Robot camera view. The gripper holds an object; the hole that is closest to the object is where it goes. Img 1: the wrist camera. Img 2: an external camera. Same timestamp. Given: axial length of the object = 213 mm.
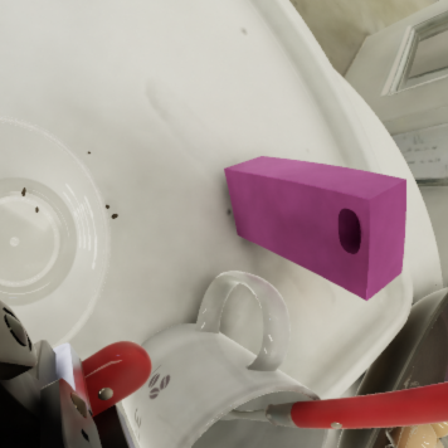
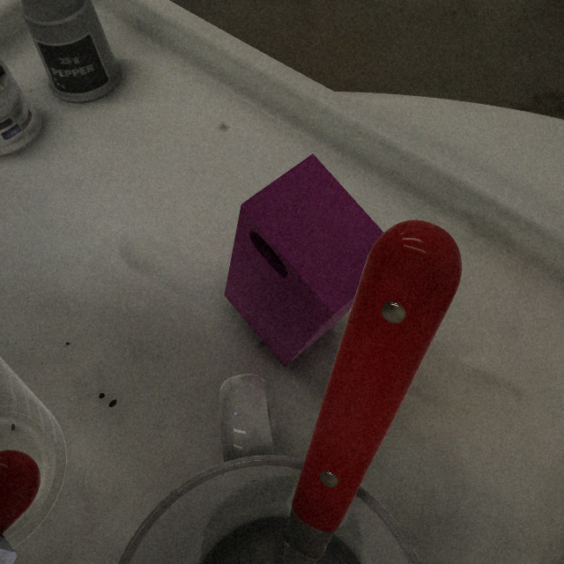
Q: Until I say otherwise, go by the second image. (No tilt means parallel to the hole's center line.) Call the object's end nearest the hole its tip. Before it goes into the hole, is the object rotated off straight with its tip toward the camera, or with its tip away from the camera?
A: It's rotated with its tip away from the camera.
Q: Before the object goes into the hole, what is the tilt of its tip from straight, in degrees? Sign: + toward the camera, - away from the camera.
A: -5°
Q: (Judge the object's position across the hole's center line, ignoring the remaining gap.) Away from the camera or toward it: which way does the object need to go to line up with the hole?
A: away
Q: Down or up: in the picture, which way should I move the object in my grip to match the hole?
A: up
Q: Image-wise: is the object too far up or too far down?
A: Too far down
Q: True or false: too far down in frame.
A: True
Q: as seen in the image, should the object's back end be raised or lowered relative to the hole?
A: it should be raised.
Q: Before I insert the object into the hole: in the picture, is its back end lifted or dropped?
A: Dropped
